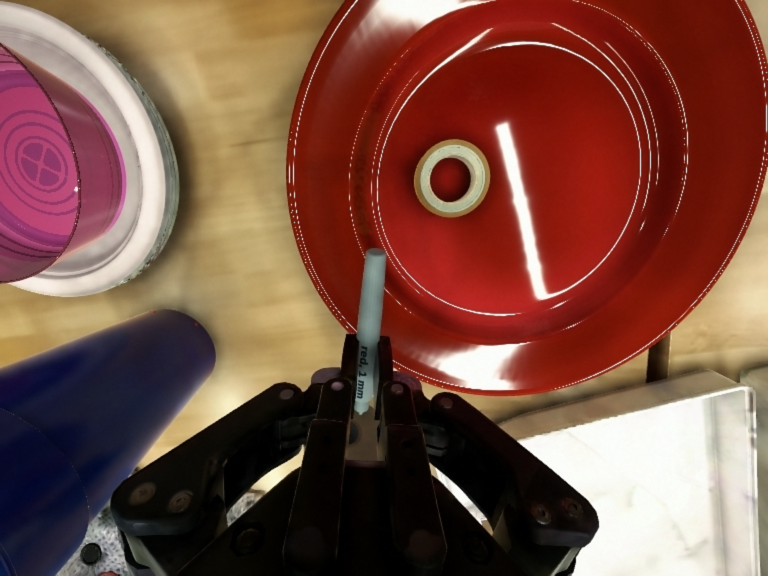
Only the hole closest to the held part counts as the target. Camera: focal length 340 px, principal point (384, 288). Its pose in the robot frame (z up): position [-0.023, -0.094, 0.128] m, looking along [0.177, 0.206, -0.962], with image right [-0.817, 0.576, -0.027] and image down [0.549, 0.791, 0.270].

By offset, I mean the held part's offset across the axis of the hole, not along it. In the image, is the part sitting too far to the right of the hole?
Yes

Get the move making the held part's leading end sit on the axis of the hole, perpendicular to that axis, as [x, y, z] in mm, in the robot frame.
[6.7, -4.1, 4.0]

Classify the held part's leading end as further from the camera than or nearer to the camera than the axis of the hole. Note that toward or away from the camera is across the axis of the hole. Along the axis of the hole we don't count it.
further

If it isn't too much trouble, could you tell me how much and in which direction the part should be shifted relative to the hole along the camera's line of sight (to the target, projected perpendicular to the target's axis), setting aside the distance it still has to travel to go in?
3.5 mm toward the camera

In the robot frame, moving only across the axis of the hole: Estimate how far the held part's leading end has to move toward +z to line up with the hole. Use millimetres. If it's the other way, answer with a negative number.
4.0

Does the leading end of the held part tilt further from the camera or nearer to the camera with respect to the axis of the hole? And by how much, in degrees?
nearer, 2°

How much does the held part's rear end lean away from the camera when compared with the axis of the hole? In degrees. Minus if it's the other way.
2

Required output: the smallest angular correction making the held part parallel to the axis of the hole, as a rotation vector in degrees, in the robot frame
[-1, 2, 1]

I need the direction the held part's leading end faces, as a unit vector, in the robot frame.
[0.64, 0.72, -0.26]

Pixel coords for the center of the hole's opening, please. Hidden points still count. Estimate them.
(345, 432)

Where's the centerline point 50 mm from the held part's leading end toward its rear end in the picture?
(366, 348)

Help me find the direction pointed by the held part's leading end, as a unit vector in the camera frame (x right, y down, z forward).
[-0.10, 0.85, 0.51]

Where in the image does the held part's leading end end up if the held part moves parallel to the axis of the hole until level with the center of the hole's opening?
(359, 427)
